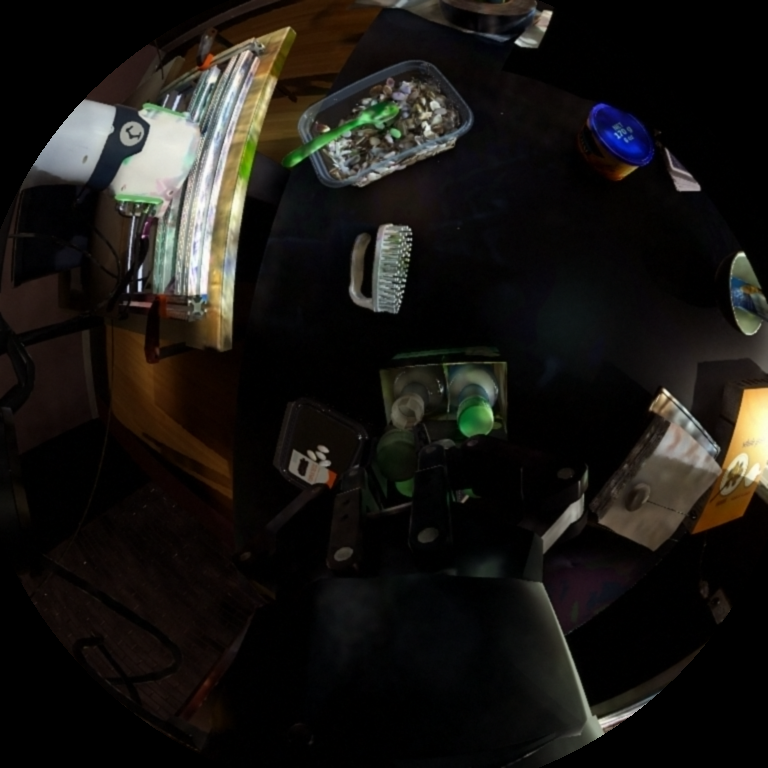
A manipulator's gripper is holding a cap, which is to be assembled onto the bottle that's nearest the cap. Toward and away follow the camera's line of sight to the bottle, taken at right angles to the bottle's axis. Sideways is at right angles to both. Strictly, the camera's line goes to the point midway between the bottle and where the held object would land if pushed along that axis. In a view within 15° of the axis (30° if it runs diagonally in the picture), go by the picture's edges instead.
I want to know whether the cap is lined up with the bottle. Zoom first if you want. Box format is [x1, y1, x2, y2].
[340, 380, 440, 480]
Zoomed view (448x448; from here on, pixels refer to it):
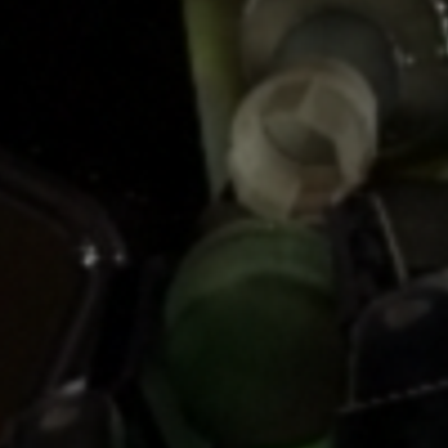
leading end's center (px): (263, 304)
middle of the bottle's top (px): (289, 170)
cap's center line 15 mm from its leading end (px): (264, 353)
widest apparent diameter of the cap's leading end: 187 px
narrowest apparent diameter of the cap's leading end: 169 px
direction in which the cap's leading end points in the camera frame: [0.04, -0.20, 0.98]
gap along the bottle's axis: 35.9 mm
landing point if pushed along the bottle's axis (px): (311, 194)
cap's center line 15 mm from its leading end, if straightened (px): (237, 363)

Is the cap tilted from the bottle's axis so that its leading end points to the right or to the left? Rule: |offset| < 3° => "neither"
left

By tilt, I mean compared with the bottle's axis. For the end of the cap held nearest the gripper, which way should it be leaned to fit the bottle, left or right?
left

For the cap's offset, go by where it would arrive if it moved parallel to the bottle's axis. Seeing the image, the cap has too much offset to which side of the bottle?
The right

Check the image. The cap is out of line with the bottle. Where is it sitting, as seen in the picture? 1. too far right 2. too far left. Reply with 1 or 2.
1

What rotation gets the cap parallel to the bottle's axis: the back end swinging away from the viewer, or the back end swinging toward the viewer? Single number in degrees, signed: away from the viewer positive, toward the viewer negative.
+10

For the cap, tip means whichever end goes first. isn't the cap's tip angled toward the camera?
no

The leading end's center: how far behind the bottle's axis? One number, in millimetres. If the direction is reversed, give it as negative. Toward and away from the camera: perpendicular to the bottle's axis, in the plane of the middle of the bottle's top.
+2.2

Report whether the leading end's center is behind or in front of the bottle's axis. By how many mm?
2.2 mm behind
